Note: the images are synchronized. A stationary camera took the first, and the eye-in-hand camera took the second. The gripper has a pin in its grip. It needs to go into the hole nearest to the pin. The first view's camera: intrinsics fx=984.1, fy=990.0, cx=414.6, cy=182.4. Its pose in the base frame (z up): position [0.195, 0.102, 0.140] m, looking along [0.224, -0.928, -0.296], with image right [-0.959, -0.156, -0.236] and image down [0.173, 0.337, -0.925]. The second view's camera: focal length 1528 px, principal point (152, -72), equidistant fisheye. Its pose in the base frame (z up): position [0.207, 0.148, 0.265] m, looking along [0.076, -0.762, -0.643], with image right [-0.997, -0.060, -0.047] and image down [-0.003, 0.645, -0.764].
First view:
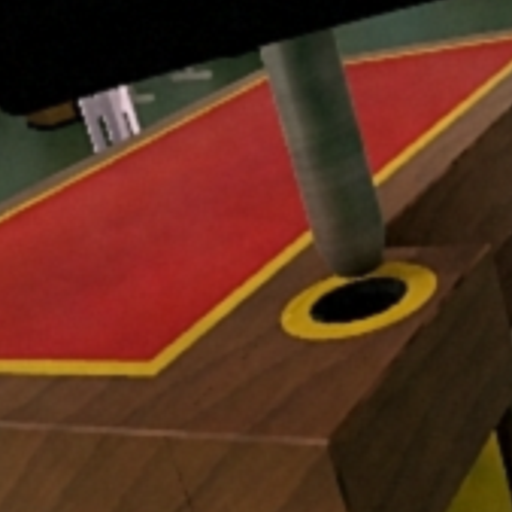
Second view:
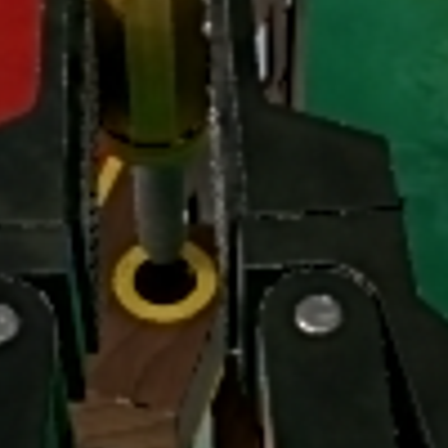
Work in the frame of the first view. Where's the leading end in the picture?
(359, 270)

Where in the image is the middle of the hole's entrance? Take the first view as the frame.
(358, 298)

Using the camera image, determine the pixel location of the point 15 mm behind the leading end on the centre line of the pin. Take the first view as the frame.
(313, 98)

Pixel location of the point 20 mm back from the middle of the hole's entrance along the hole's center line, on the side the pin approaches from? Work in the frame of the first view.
(291, 60)

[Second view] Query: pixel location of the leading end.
(163, 253)

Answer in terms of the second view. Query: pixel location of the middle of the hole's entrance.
(165, 279)

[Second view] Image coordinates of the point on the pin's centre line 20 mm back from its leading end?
(157, 148)

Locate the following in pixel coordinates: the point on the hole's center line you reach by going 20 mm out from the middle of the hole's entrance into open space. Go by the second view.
(158, 177)

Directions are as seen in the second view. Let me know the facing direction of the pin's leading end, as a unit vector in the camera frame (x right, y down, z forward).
[0.04, 0.78, 0.63]

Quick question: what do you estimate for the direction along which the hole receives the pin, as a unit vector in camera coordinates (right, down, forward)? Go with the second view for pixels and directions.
[0.05, 0.76, 0.64]

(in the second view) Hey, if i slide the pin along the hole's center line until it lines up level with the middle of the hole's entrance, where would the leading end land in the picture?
(163, 259)

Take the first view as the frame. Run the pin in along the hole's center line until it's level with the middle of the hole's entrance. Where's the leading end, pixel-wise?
(362, 282)

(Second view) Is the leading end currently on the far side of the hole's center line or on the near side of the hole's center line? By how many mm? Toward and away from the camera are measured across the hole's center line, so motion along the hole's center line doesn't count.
Far side, 3.2 mm

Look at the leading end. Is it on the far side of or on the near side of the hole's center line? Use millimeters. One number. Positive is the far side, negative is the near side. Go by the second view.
3.2
